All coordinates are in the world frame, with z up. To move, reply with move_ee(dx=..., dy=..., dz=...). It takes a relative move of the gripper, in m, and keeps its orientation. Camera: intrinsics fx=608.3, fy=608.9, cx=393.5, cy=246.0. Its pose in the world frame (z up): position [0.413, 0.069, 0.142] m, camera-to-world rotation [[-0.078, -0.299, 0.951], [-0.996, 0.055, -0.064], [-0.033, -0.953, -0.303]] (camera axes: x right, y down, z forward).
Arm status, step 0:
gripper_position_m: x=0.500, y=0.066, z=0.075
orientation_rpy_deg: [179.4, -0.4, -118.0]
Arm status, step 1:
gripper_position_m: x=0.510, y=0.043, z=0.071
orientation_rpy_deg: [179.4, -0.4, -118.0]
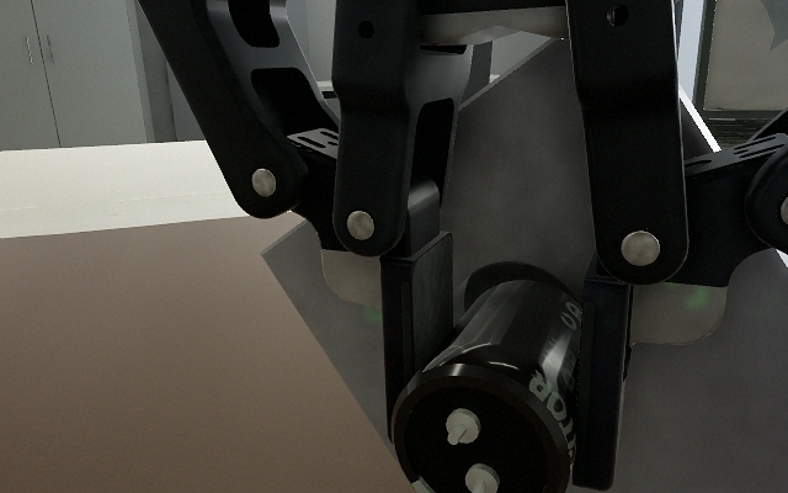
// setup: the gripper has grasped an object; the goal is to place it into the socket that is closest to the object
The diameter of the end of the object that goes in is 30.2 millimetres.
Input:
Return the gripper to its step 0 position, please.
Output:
move_ee(dx=-0.010, dy=0.023, dz=0.004)
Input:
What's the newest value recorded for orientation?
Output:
[179.4, -0.4, -118.0]
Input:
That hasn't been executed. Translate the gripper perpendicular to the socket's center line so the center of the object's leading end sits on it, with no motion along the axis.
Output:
move_ee(dx=0.002, dy=0.003, dz=0.002)
